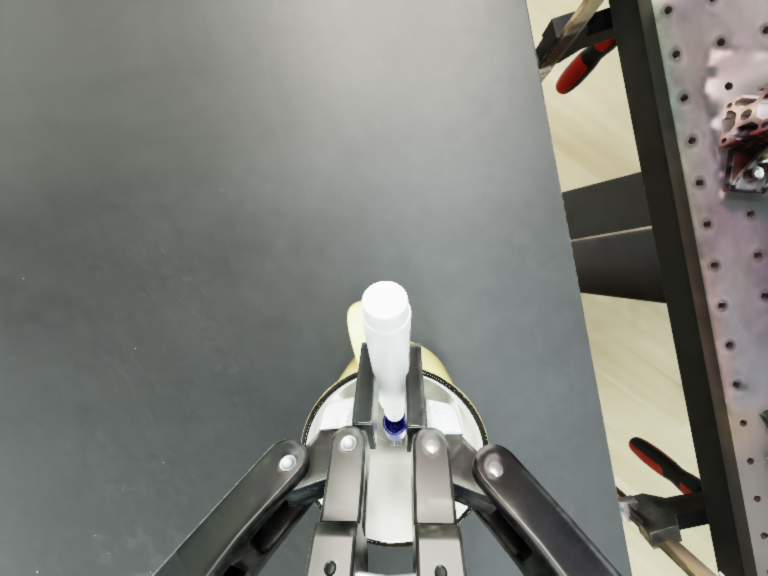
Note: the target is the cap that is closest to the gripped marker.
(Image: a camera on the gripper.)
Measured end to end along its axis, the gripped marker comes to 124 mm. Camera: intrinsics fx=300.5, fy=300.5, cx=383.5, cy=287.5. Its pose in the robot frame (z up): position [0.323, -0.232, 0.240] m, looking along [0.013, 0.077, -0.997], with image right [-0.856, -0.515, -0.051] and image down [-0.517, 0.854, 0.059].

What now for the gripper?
Move the gripped marker 1.9 mm down in the image. Then slide it straight in.
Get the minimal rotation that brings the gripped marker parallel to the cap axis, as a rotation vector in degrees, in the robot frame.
[1, 1, 0]
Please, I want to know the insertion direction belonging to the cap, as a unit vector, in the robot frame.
[-0.34, 0.54, -0.77]
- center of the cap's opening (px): (394, 421)
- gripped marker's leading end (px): (394, 411)
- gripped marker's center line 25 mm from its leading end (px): (393, 399)
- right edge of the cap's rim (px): (404, 421)
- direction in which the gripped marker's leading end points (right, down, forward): [0.05, 0.58, 0.81]
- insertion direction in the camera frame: [0.05, 0.59, 0.81]
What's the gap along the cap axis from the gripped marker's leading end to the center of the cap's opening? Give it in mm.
Unclear when looking along the axis: roughly 4 to 26 mm. A look from the side would help.
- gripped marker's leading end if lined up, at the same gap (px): (393, 414)
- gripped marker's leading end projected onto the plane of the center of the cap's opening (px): (395, 418)
